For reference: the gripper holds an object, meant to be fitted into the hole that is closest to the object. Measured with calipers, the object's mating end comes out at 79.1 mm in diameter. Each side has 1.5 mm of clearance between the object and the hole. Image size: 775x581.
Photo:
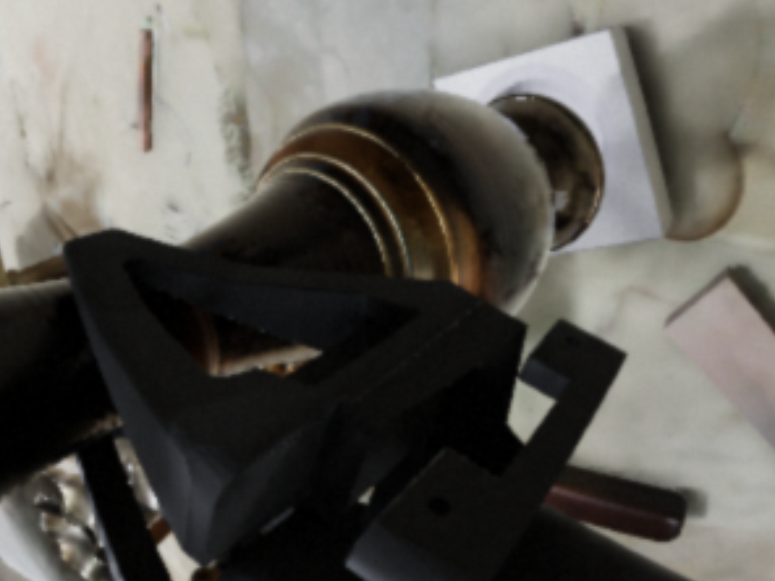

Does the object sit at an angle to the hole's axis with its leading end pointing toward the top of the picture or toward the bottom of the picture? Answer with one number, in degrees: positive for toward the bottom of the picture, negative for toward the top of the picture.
5.1

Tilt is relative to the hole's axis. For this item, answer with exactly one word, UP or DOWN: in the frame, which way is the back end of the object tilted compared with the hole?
UP

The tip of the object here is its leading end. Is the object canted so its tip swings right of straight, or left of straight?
Right

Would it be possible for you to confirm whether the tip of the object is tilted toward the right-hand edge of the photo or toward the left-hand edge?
It is tilted toward the right-hand edge.

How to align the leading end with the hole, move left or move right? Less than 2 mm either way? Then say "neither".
left

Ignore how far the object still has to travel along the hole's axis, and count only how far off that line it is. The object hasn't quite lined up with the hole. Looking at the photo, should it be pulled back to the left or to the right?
It should be pulled back to the left.

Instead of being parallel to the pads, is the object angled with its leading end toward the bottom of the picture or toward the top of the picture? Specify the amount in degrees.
1.2 degrees up

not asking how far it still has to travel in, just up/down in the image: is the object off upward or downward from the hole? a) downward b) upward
b

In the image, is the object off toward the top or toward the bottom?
Top
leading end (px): (529, 173)
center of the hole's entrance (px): (539, 142)
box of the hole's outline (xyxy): [480, 78, 602, 204]
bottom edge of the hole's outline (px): (536, 203)
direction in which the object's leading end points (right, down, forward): [0.54, -0.12, 0.83]

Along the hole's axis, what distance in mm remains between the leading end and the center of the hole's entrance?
Can't tell exactly from this far: about 68 to 111 mm. A closer look would settle it.
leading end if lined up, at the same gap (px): (477, 187)
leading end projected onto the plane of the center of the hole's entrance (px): (581, 130)
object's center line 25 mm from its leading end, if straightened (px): (510, 188)
